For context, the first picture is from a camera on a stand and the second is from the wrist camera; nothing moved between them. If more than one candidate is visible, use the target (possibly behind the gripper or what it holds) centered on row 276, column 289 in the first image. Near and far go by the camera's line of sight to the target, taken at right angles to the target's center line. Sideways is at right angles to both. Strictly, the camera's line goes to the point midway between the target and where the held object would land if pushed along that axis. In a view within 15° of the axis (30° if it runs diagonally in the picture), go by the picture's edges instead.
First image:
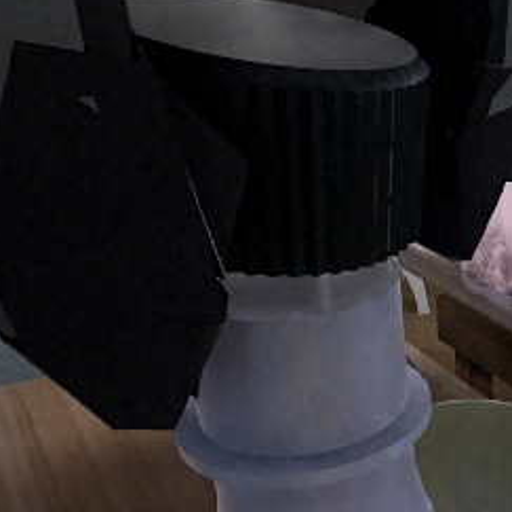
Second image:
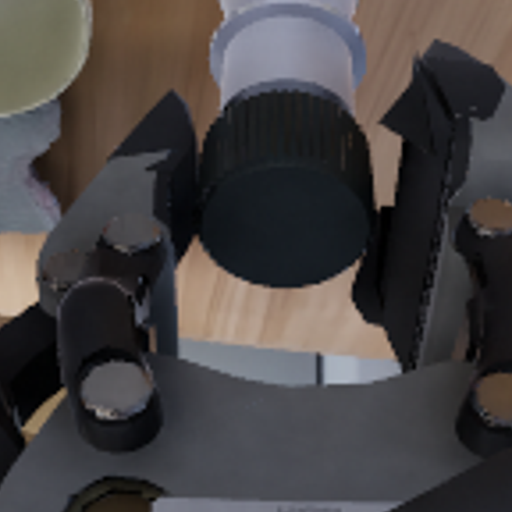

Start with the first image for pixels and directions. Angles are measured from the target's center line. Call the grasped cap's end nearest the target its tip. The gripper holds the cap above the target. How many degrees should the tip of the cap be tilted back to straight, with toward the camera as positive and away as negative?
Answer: +9°

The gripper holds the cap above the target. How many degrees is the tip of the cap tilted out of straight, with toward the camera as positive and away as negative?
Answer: -9°

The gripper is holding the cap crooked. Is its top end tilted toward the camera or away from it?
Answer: toward

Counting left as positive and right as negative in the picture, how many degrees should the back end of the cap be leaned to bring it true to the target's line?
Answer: 5°

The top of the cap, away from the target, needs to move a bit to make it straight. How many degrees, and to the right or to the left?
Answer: 5° to the left
